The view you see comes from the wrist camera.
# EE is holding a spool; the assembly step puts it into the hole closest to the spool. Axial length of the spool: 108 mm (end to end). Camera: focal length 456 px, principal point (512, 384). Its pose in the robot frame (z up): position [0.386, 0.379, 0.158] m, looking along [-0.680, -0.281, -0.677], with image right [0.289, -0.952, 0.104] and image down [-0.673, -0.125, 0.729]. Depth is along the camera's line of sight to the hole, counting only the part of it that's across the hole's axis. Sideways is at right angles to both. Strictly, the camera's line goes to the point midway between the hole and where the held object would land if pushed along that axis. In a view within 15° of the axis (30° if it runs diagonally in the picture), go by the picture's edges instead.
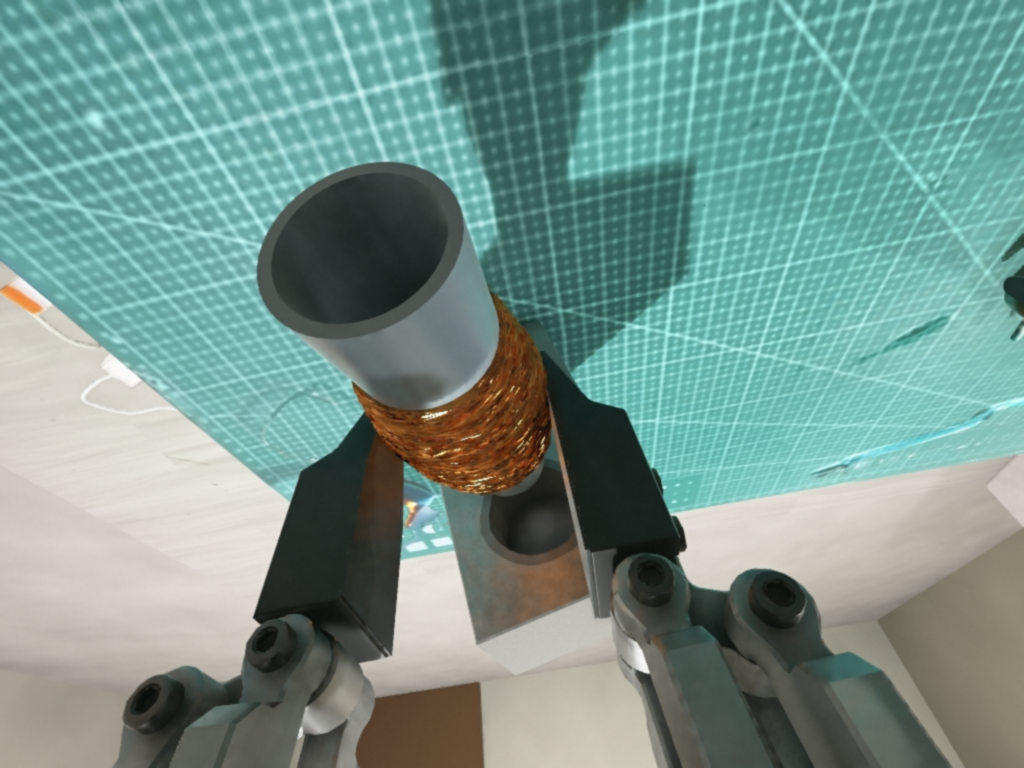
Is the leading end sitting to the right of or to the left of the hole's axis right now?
Left
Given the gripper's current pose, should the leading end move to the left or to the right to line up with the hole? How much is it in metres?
Right, 0.001 m
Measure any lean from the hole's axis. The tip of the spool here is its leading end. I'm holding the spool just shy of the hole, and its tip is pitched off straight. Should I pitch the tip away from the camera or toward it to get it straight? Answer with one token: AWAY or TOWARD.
TOWARD
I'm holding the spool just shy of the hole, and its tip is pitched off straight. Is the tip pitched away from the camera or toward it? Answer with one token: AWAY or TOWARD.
AWAY
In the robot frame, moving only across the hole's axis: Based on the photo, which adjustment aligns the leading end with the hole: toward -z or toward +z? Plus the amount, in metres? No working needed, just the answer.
+z, 0.017 m
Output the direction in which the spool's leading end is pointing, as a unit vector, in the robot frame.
[-0.84, -0.44, -0.33]
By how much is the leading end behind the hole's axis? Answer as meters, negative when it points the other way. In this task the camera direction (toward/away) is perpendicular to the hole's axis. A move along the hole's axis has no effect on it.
0.017
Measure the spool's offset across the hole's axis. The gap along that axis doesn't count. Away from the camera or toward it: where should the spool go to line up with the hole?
Toward it
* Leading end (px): (506, 458)
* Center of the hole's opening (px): (533, 508)
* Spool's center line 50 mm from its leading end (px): (473, 408)
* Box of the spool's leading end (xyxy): [470, 422, 544, 496]
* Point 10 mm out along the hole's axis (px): (527, 493)
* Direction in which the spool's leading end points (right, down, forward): [0.14, 0.38, 0.91]
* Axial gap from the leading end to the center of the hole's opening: 0.006 m
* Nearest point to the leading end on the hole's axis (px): (529, 499)
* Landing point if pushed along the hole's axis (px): (511, 467)
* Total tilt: 19°
